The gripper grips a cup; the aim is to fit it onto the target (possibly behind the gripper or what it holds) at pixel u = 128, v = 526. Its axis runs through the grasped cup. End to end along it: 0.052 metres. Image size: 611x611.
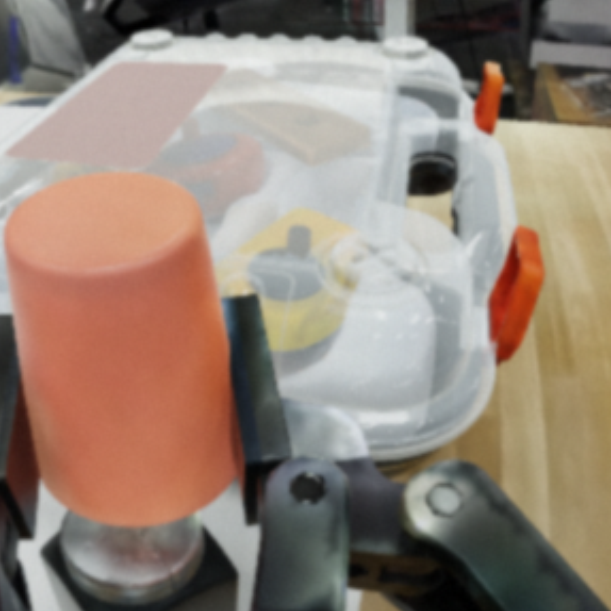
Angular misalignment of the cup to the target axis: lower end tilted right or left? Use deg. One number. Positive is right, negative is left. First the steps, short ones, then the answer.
Lower end at (139, 444)
50 mm back along its center line: (102, 225)
If it were straight, that would be at (109, 225)
The difference has a component of 7.5 px left
At about 6.64 px/mm, that's 7.5 / 6.64 = 1.1 mm
Its back end leans asin(1.1 / 50) = 1° that way, so its lower end points right
=> 1
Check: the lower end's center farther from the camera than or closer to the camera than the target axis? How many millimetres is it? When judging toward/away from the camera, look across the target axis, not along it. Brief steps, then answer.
Lower end at (139, 444), target at (128, 526)
Gap along the axis ≈ 23.9 mm
Pushed straight on, it lands at (148, 513)
Its miss has a component of 9.9 px farther from the camera
Scale that way ≈ 3.68 px/mm
Offset = 9.9 / 3.68 = 2.7 mm
=> 2.7 mm farther
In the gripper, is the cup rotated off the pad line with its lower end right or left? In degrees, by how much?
1° right
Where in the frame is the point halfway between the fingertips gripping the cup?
(130, 335)
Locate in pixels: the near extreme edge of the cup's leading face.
(154, 528)
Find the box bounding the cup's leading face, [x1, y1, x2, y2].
[35, 373, 245, 529]
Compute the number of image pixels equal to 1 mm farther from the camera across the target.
3.7
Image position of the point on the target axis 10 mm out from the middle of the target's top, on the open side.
(123, 499)
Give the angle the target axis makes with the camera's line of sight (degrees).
34
